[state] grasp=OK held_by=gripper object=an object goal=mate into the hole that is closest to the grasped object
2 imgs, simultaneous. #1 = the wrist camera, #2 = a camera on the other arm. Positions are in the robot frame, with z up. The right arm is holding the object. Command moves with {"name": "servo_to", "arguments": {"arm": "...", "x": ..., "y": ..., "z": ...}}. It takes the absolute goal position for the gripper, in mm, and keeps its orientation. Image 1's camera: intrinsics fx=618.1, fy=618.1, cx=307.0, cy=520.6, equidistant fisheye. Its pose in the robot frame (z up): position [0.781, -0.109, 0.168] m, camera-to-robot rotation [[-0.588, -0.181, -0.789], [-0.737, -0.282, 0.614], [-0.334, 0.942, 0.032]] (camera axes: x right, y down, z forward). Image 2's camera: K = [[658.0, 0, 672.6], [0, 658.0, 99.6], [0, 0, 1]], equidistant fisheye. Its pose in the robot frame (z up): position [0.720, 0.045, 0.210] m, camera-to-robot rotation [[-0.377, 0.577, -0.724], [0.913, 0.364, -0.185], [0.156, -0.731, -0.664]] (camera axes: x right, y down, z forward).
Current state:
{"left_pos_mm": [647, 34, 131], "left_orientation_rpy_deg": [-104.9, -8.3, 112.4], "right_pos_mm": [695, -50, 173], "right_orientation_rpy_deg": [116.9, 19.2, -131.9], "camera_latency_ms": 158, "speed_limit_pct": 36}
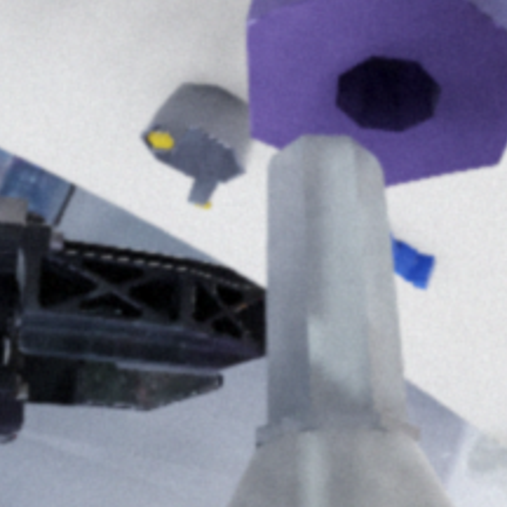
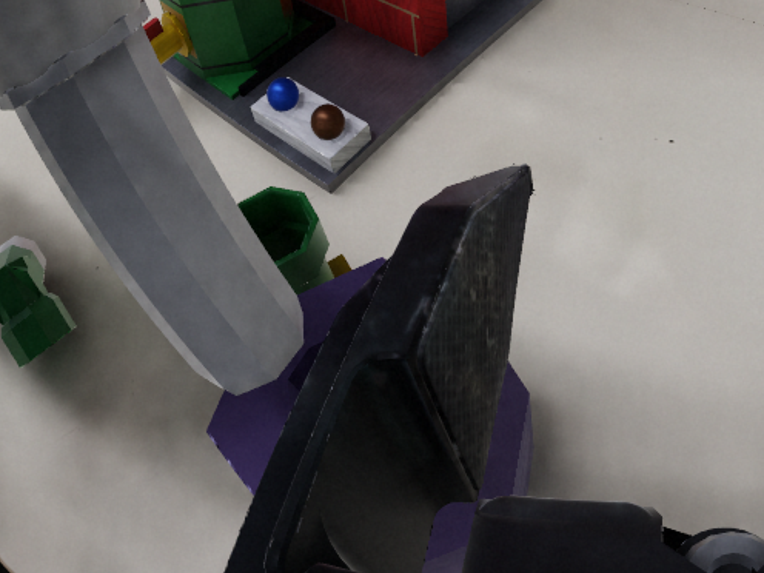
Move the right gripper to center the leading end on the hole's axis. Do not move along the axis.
{"name": "servo_to", "arguments": {"arm": "right", "x": 685, "y": -59, "z": 170}}

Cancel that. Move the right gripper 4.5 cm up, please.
{"name": "servo_to", "arguments": {"arm": "right", "x": 695, "y": -50, "z": 218}}

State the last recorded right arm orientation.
[116.9, 19.2, -131.9]
